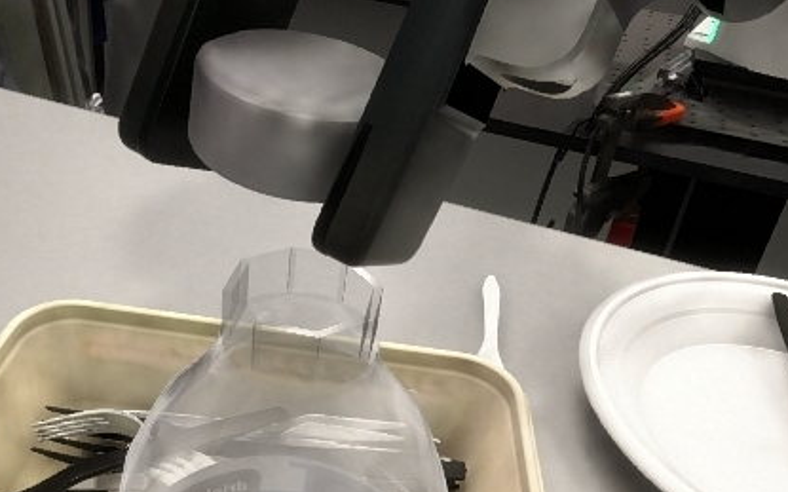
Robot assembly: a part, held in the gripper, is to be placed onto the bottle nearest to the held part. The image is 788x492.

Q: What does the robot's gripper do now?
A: Tilt the part's top 6° left and 3° away from the camera, pivoting on its leading end. Move the part 3 mm right and 4 mm towards the camera. Then slide it straight on.
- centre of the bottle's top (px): (304, 288)
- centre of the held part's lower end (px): (293, 149)
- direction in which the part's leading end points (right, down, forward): [-0.18, 0.80, 0.58]
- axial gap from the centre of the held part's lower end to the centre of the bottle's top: 20 mm
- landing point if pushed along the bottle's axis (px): (284, 273)
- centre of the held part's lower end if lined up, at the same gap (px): (316, 163)
